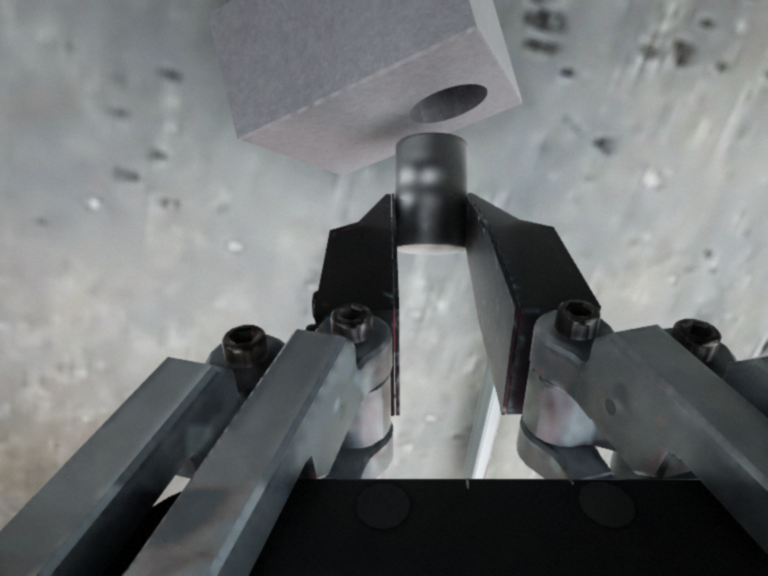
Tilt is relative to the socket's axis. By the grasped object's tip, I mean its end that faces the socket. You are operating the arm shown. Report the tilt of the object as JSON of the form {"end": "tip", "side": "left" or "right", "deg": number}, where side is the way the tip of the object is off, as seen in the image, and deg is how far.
{"end": "tip", "side": "right", "deg": 15.4}
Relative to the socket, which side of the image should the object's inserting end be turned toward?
Left
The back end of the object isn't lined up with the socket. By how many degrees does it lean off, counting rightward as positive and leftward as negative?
-15.4°
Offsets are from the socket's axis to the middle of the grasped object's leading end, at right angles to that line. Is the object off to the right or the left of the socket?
It's off to the left.
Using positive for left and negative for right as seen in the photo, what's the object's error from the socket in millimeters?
+6.1 mm
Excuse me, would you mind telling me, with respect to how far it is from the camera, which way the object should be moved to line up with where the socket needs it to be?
Nearer the camera
